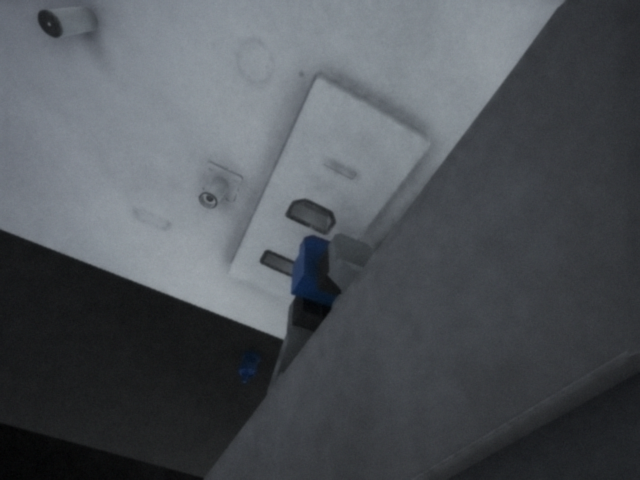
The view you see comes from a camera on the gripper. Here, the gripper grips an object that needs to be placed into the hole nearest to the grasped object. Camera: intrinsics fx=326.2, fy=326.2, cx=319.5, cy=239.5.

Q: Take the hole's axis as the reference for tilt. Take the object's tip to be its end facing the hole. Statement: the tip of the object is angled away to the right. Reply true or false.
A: false
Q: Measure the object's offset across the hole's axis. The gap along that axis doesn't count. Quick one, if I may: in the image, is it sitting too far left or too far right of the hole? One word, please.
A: right
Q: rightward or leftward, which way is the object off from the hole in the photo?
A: rightward
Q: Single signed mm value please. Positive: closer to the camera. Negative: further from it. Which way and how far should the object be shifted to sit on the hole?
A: 3.1
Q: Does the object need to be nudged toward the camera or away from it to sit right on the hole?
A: Toward it
